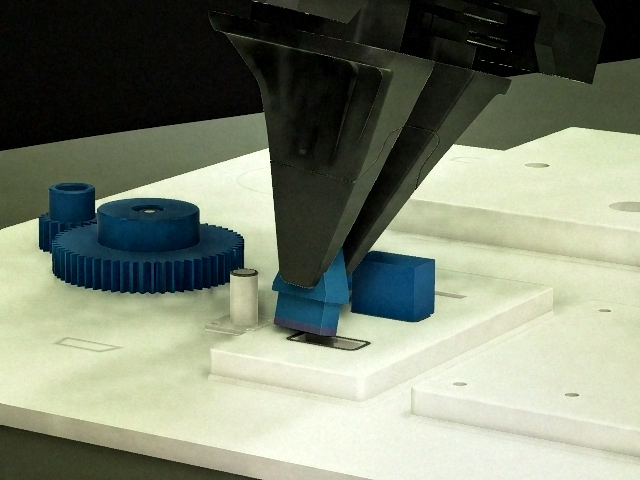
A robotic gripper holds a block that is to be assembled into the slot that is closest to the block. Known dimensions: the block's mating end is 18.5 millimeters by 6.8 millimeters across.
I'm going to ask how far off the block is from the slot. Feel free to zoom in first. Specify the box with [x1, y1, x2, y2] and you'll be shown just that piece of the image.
[210, 240, 420, 450]
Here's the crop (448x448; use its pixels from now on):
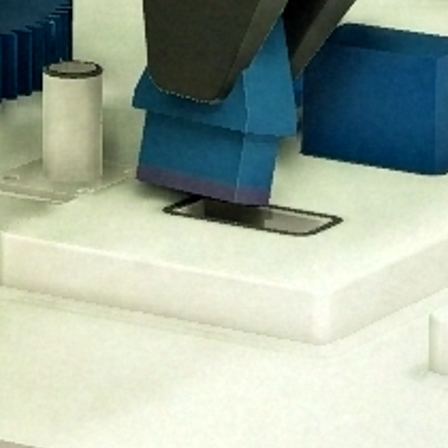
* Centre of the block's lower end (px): (201, 193)
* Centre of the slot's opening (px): (252, 214)
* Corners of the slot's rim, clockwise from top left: (174, 210), (204, 197), (331, 219), (301, 232)
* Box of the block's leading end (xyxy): [134, 180, 269, 206]
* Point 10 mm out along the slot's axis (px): (253, 141)
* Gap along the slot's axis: 1.6 mm
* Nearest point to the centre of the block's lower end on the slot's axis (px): (252, 203)
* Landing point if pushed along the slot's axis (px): (201, 204)

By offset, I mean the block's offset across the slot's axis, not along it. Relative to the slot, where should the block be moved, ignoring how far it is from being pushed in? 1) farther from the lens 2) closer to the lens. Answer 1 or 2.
2

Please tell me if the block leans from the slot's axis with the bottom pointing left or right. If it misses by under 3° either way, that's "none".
Left

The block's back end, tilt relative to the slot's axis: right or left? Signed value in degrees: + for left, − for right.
-9

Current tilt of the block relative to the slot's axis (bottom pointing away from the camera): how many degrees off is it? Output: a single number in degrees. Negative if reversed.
-12

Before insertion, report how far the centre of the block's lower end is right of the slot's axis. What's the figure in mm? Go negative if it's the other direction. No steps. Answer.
-6.8

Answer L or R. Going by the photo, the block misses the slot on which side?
L

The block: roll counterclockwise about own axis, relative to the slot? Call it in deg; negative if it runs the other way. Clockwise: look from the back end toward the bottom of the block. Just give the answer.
-12
